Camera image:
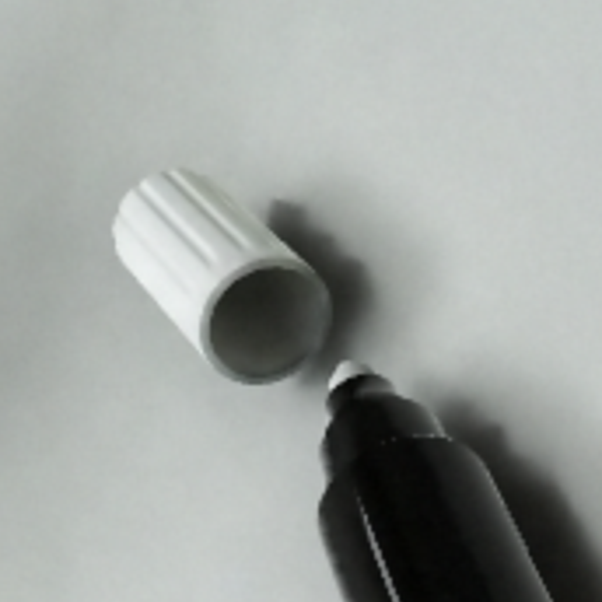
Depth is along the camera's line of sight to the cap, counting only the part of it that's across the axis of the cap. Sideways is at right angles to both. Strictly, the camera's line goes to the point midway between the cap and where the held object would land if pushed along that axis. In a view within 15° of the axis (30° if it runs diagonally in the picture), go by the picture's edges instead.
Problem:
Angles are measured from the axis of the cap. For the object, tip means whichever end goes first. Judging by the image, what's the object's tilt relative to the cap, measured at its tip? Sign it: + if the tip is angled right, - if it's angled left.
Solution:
13°

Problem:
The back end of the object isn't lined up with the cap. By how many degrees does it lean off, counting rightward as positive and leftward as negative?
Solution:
-13°

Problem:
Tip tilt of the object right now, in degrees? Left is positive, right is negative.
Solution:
-13°

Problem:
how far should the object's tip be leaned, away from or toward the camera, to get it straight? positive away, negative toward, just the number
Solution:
+2°

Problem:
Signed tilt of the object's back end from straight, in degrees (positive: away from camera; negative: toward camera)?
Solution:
+2°

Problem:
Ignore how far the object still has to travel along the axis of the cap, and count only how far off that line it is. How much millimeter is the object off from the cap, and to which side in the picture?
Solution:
2.3 mm to the right
